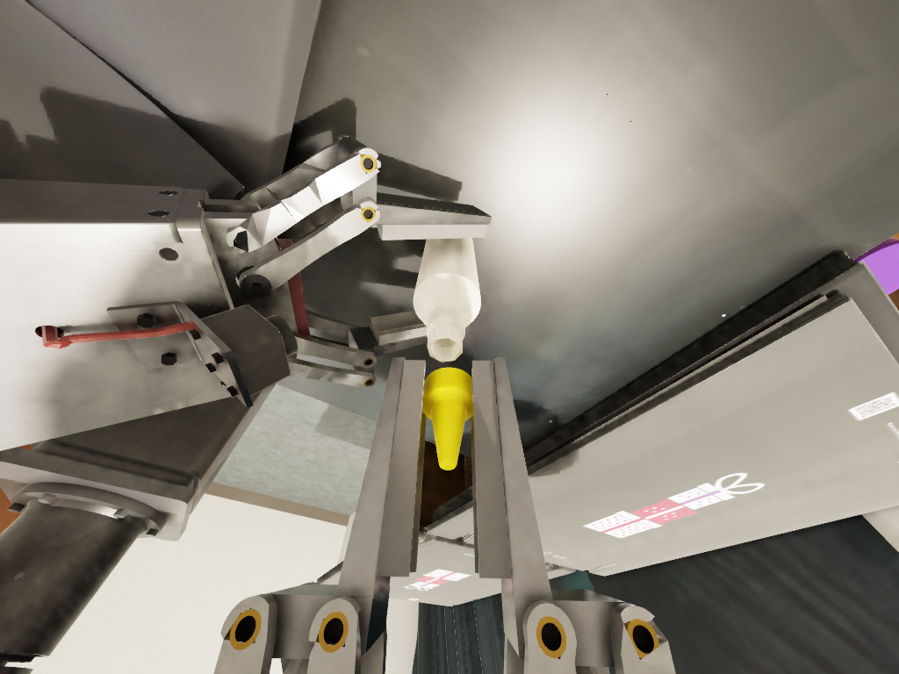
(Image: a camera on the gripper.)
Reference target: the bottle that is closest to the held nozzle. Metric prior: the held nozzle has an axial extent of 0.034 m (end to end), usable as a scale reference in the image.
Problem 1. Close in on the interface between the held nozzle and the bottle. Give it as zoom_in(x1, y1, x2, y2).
zoom_in(340, 280, 570, 510)
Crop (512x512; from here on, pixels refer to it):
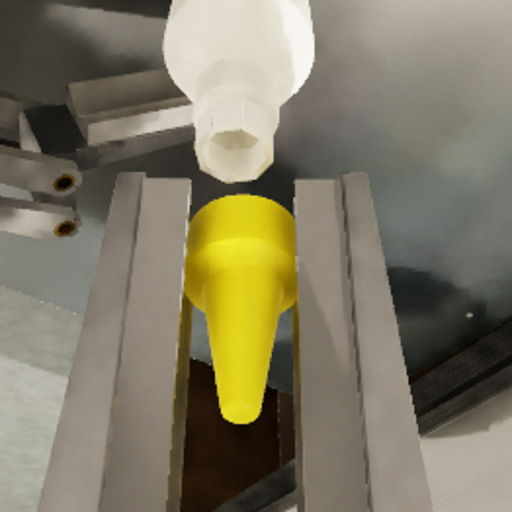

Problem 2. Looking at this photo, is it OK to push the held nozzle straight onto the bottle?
No. Tilt the held nozzle's back end 4° farther from the camera, pivoting on its leading end. Shift the held nozzle 2 mm left and 5 mm closer to the camera. Then push it straight on.

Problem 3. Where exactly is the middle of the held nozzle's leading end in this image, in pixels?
[243, 235]

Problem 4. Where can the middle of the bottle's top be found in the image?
[234, 154]

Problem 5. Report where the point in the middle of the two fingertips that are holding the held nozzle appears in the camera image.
[242, 214]

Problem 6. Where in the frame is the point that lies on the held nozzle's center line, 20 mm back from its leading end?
[241, 328]

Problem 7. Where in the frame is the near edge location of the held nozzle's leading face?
[245, 192]

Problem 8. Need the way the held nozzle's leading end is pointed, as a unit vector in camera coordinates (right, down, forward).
[0.01, -0.56, 0.83]

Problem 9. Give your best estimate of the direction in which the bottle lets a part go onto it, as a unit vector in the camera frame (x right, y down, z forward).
[0.01, -0.62, 0.78]

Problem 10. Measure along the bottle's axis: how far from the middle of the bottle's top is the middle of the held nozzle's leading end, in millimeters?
16 mm

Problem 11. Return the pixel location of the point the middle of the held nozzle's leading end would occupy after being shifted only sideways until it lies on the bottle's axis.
[231, 215]

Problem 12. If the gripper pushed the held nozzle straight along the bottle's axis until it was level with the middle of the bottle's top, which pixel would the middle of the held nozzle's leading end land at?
[244, 173]
